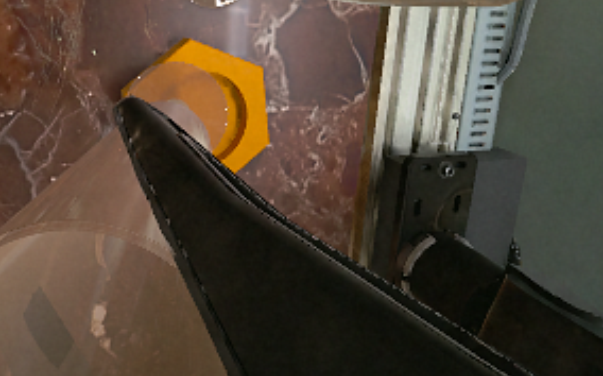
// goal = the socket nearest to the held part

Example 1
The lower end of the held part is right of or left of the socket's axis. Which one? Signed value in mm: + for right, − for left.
-26

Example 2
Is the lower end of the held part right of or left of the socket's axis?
left

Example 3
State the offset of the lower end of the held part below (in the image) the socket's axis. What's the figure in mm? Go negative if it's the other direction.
-12

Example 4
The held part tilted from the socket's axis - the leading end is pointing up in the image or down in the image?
down

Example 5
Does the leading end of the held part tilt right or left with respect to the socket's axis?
right

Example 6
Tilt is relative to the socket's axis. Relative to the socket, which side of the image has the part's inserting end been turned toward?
Right
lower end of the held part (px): (175, 113)
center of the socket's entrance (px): (200, 120)
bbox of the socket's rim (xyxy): [152, 71, 247, 168]
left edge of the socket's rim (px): (151, 124)
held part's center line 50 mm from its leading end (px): (170, 126)
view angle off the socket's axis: 26 deg
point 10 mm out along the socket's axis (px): (205, 124)
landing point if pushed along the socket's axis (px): (167, 106)
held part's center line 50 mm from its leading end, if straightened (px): (199, 137)
